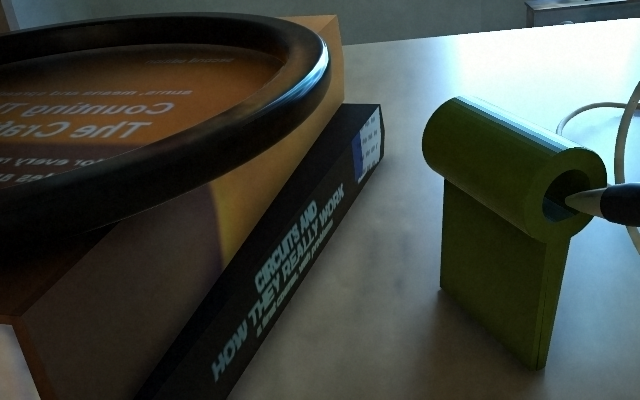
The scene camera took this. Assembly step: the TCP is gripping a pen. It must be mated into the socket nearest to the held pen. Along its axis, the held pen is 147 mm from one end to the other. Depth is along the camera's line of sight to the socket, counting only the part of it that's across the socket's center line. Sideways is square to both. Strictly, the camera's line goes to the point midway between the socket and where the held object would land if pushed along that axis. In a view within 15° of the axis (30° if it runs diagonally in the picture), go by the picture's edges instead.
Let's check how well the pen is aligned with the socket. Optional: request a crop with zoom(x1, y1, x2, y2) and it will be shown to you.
zoom(500, 120, 640, 260)
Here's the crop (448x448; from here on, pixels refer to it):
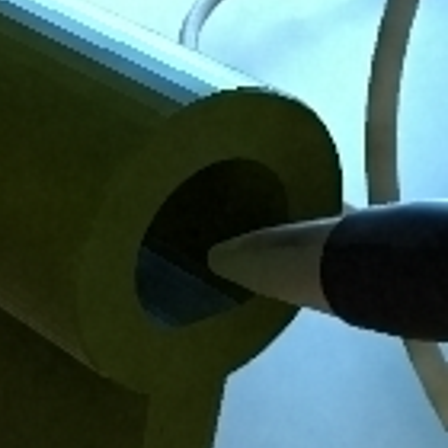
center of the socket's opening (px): (213, 247)
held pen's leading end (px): (220, 258)
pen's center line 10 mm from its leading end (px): (308, 264)
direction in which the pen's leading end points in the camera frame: [-0.34, -0.05, 0.94]
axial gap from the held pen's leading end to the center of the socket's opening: 0.17 cm
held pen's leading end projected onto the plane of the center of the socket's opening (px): (206, 250)

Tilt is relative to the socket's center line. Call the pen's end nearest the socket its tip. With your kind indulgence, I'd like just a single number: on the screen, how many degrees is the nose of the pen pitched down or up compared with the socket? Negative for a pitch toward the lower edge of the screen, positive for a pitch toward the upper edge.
-17°

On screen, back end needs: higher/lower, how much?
Lower, 17°

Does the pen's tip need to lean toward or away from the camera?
It needs to lean toward the camera.
